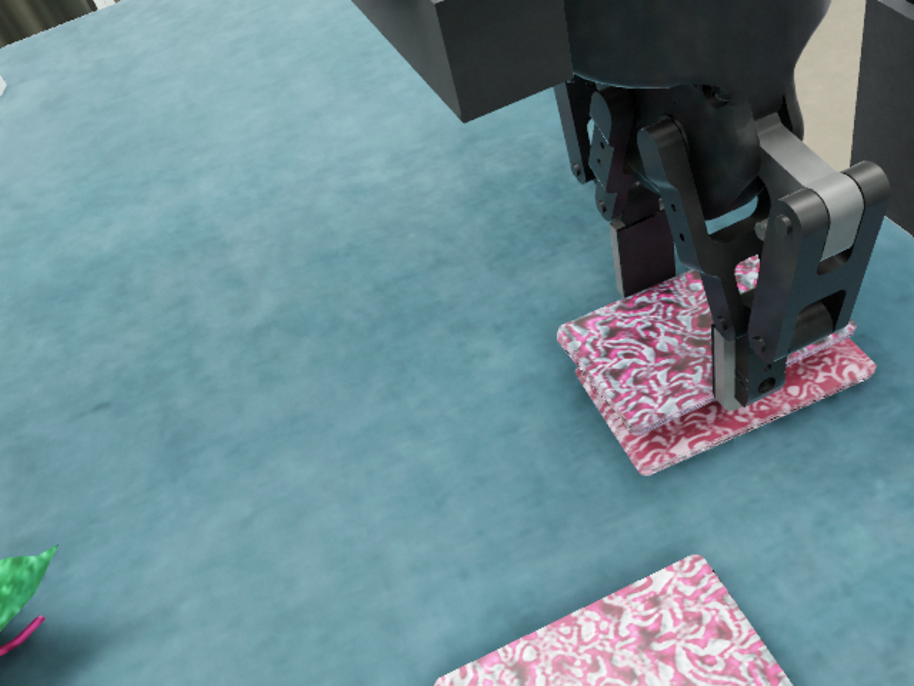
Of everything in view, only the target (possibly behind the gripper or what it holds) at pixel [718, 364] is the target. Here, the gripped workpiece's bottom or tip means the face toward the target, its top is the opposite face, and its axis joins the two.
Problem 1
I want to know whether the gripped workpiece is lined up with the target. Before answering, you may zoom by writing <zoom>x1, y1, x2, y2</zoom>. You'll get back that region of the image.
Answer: <zoom>374, 60, 914, 600</zoom>
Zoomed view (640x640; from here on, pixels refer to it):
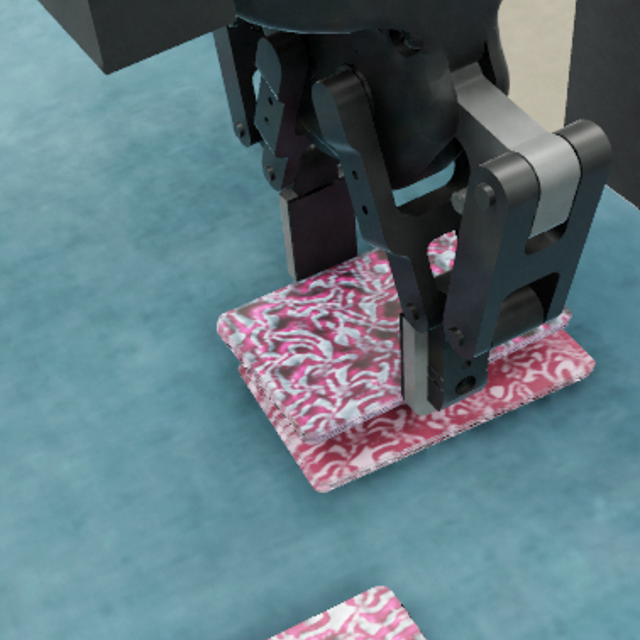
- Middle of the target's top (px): [408, 360]
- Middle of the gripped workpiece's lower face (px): [385, 325]
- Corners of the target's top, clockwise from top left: [235, 356], [484, 251], [602, 365], [320, 488]
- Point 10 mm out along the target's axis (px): [407, 338]
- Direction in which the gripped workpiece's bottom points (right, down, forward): [0.18, 0.70, 0.69]
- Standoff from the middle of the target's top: 9.8 mm
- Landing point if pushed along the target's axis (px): [387, 347]
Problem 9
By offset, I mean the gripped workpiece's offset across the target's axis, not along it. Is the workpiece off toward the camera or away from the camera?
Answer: away from the camera
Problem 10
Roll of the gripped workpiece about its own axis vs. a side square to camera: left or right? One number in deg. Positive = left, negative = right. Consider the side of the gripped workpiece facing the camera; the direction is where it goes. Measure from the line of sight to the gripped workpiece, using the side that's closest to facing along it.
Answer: -34
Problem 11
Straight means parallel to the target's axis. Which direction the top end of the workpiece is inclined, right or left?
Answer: It is inclined to the right.
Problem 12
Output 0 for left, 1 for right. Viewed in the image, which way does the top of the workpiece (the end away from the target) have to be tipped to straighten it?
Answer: 0
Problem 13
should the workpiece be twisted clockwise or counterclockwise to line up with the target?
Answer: clockwise
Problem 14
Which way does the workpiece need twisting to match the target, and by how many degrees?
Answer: Clockwise, 4°
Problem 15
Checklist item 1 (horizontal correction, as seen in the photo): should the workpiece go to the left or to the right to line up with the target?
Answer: Right
